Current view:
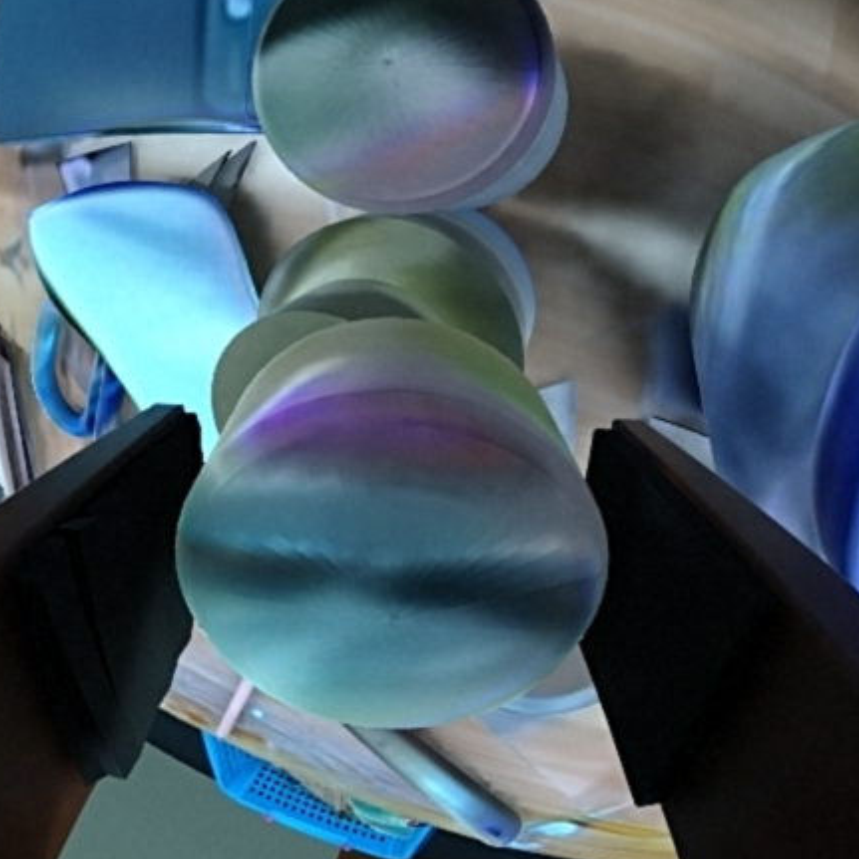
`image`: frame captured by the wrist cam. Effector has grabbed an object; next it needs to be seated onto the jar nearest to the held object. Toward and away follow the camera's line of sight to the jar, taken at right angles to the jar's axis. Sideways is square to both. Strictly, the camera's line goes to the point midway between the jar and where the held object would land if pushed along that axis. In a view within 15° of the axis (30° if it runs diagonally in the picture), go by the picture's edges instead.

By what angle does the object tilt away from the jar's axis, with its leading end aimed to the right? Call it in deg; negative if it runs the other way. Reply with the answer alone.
-13
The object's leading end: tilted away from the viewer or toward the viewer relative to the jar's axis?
away
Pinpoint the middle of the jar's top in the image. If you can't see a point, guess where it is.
[319, 432]
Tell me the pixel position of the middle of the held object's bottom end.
[393, 493]
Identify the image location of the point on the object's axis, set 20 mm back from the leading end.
[389, 599]
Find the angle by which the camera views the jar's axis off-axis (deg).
38°
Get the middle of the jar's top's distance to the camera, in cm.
8.0 cm
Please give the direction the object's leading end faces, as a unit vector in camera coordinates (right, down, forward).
[0.08, -0.41, 0.91]
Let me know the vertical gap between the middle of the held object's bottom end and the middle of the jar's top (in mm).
7.3 mm
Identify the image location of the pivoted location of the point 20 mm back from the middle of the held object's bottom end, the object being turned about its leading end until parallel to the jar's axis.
[339, 597]
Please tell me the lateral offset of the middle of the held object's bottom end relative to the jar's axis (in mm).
14.1 mm
